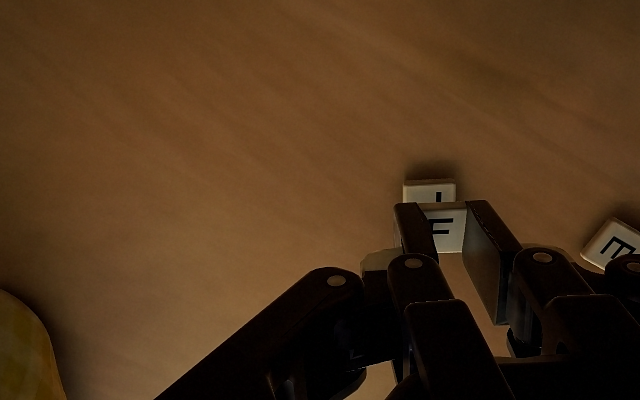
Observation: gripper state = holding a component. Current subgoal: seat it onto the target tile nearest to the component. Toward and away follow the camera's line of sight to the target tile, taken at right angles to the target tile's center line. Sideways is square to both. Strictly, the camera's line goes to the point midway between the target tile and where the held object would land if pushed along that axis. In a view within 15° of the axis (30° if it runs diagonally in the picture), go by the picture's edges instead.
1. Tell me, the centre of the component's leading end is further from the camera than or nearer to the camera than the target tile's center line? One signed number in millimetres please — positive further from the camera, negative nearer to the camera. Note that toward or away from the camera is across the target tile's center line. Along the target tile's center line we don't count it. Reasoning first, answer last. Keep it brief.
Leading end at (437, 224), target tile at (429, 206)
Gap along the axis ≈ 24.1 mm
Pushed straight on, it lands at (424, 196)
Its miss has a component of 11.9 px nearer to the camera
Scale that way ≈ 2.53 px/mm
Offset = 11.9 / 2.53 = 4.7 mm
Answer: -4.7
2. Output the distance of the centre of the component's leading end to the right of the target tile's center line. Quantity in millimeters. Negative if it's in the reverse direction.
-0.1
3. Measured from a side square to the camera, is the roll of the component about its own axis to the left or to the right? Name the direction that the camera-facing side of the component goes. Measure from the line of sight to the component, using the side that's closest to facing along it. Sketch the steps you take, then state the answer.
Across its leading end, its midline runs from (407, 225) to (466, 222)
Square to the camera, that would run from (408, 231) to (466, 216)
So it's rolled about 17° to the right
Answer: right
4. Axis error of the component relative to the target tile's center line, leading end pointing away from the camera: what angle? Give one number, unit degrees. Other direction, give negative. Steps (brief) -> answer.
Leading end at (437, 224)
10 mm back along its center line: (443, 245)
If it were straight, that would be at (443, 237)
The difference has a component of 7.2 px further from the camera
At about 2.94 px/mm, that's 7.2 / 2.94 = 2.4 mm
Its back end leans asin(2.4 / 10) = 14° that way, so its leading end points nearer to the camera
Answer: -14
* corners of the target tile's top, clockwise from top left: (403, 183), (457, 180), (455, 229), (403, 231)
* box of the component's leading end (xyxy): [406, 199, 470, 247]
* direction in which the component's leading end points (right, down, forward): [-0.01, -0.61, 0.80]
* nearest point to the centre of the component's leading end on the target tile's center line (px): (443, 235)
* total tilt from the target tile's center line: 15°
